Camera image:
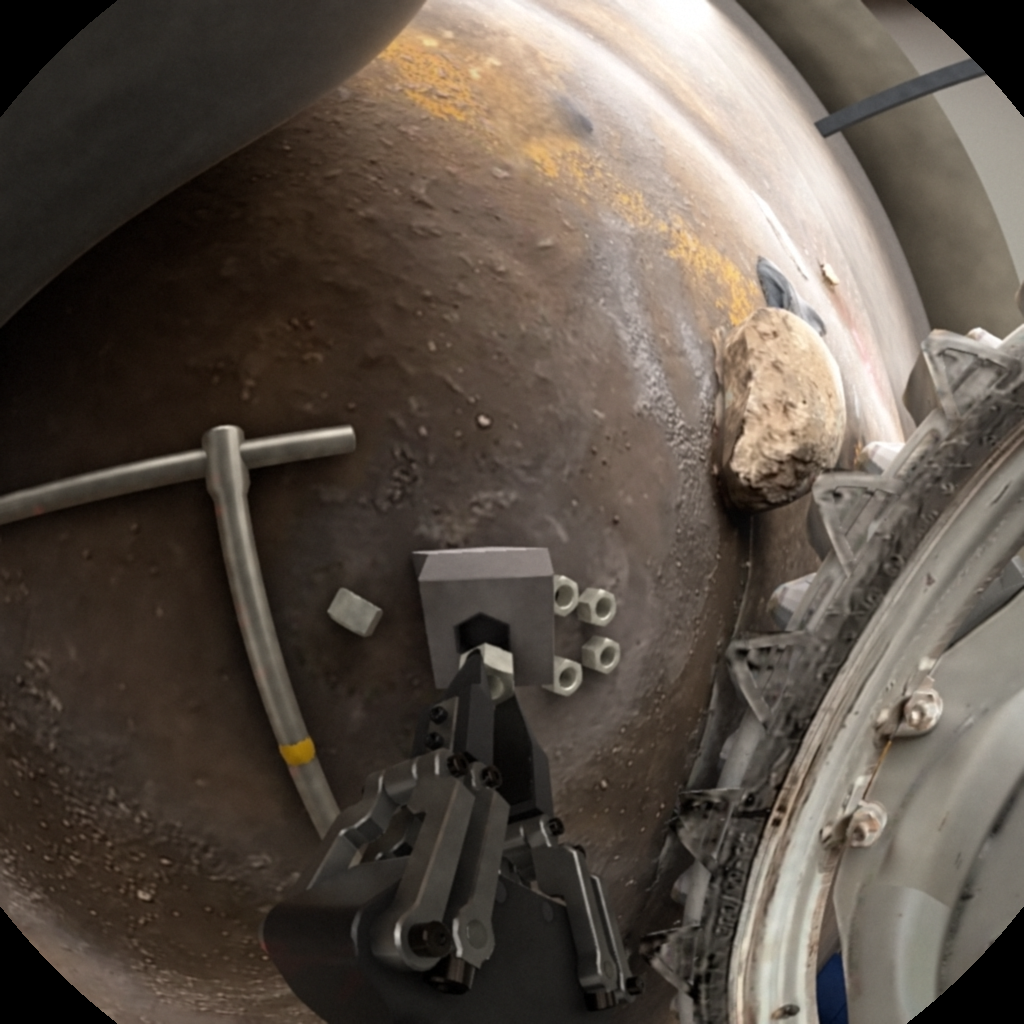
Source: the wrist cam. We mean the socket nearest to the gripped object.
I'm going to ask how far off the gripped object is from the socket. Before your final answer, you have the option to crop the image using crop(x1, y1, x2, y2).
crop(410, 560, 550, 700)
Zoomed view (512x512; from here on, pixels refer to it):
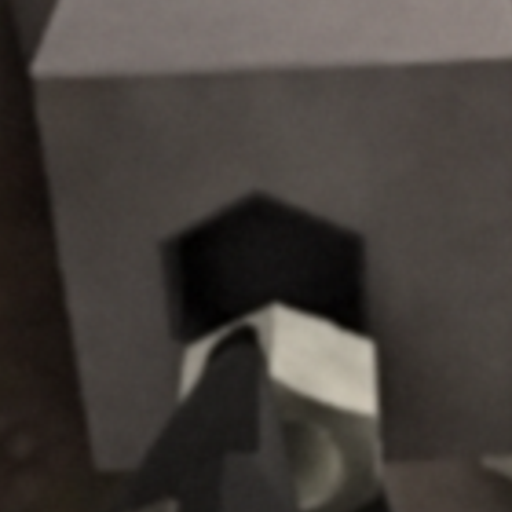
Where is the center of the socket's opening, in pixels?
(265, 288)
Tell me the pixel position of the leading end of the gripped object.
(284, 378)
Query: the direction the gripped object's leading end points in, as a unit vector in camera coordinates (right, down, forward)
[-0.01, -0.35, 0.94]
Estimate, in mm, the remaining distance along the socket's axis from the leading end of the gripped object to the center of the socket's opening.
5.5 mm
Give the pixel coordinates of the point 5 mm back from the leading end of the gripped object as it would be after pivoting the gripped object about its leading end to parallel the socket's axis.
(282, 406)
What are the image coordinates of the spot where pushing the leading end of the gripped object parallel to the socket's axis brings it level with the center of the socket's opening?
(285, 349)
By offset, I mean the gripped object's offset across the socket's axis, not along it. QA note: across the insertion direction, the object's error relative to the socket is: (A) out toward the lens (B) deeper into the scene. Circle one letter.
B
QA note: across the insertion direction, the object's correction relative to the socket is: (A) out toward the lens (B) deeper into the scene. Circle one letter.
A
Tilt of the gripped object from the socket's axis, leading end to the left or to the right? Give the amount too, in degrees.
0 deg
